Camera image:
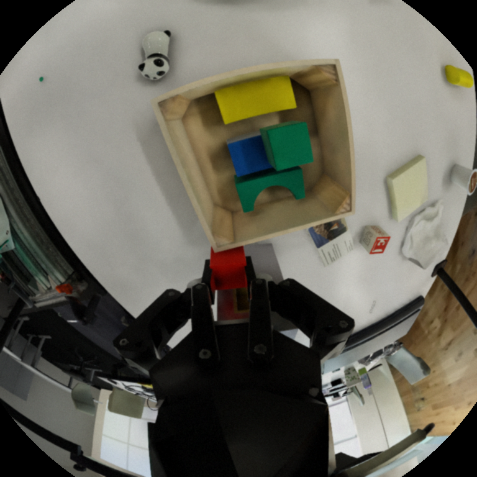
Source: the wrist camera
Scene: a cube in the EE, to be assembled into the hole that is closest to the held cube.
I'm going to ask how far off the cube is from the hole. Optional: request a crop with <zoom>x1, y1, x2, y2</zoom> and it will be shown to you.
<zoom>160, 220, 300, 360</zoom>
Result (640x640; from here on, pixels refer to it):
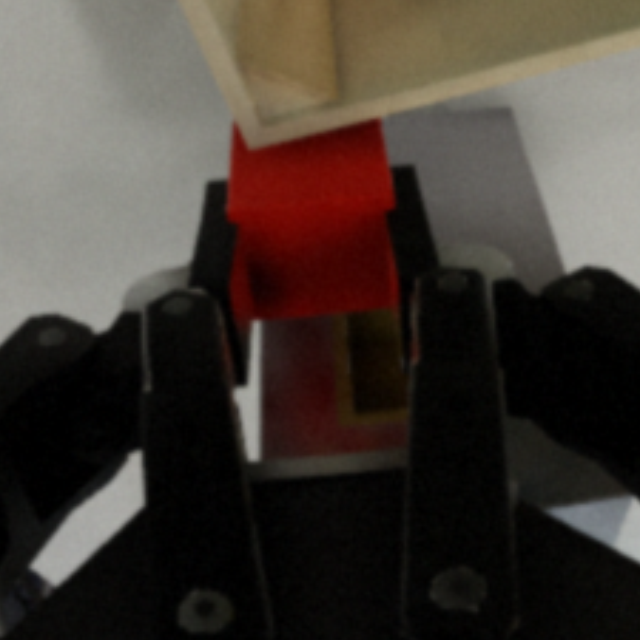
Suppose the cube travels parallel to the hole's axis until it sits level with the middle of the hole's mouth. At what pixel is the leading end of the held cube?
(324, 309)
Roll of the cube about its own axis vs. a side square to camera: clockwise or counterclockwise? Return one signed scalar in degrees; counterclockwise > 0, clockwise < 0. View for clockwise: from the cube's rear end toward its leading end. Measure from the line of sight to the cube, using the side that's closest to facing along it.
-1
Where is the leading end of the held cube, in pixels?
(319, 265)
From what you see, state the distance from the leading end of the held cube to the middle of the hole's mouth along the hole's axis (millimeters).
13.9 mm
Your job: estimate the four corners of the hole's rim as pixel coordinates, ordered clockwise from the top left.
(342, 294), (480, 281), (506, 397), (351, 413)
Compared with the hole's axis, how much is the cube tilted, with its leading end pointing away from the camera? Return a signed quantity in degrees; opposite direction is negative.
-5
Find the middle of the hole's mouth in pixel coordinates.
(420, 344)
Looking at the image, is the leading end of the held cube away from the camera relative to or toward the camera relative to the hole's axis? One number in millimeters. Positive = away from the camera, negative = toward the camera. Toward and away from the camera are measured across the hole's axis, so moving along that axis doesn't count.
11.4
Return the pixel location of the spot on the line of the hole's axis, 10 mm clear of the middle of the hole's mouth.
(420, 313)
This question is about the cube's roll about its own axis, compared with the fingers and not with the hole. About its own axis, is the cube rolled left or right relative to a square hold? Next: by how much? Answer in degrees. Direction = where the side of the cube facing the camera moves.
0°
